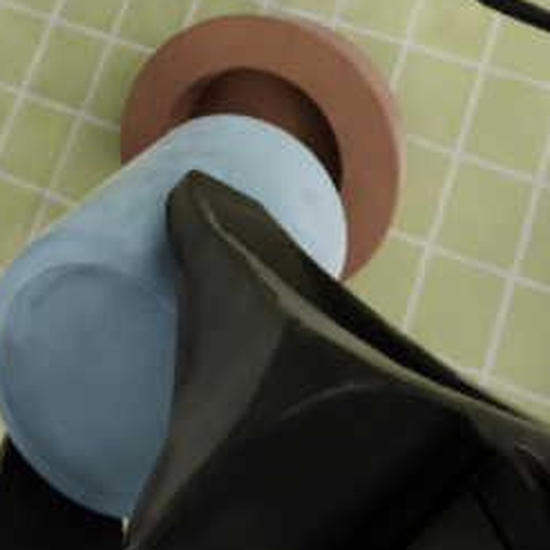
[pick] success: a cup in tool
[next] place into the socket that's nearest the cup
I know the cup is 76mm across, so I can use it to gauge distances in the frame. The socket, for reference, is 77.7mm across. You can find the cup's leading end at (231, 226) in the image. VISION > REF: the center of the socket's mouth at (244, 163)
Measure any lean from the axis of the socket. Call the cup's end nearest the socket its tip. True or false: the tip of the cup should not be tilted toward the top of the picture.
False
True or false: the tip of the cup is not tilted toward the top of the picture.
True
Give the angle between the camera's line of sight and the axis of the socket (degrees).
26
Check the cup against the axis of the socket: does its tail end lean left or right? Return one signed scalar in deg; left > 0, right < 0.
-4
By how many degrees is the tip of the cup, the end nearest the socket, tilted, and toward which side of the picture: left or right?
4° to the left
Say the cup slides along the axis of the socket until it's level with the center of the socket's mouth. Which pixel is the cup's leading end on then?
(264, 192)
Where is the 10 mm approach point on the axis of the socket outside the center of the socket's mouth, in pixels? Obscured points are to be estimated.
(235, 170)
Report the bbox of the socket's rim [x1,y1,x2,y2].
[160, 67, 341, 255]
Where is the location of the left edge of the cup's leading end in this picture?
(129, 212)
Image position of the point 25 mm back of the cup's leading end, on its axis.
(205, 256)
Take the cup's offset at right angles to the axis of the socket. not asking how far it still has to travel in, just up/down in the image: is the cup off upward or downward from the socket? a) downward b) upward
a
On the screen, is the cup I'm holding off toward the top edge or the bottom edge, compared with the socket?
bottom
